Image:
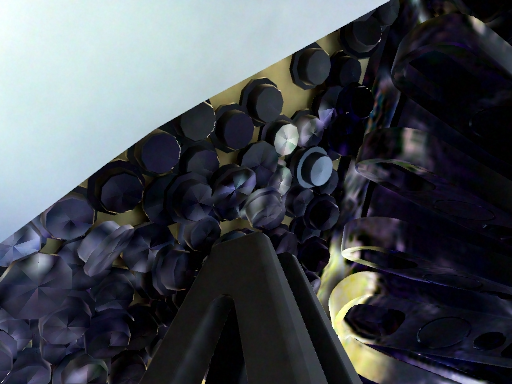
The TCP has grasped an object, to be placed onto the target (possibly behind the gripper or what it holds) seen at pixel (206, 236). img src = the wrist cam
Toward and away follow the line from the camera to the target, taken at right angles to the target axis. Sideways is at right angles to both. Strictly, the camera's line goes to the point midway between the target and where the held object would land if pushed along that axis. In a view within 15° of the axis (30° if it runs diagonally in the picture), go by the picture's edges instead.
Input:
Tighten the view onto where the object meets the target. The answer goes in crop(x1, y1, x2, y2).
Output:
crop(190, 190, 290, 290)
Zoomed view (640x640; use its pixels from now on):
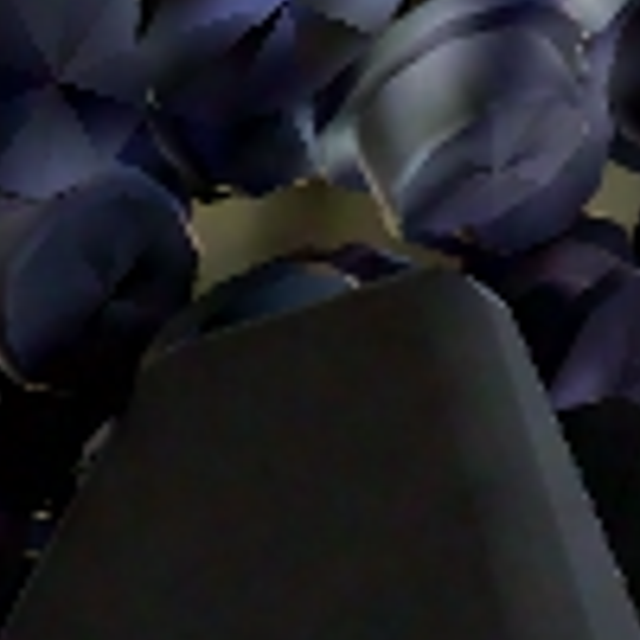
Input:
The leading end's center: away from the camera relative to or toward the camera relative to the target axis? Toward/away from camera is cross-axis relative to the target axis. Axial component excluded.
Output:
Away
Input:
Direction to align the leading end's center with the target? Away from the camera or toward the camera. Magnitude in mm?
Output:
3.6 mm toward
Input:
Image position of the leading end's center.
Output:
(252, 407)
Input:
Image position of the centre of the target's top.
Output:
(107, 297)
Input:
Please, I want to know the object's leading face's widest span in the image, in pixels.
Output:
327
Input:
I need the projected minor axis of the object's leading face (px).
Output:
226
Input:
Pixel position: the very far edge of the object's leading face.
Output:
(336, 478)
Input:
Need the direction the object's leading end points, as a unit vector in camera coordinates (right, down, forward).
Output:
[-0.58, -0.37, 0.73]
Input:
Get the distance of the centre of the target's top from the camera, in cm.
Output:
10.0 cm
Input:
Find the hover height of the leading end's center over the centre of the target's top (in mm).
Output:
7.0
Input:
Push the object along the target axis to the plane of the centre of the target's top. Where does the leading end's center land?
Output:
(162, 332)
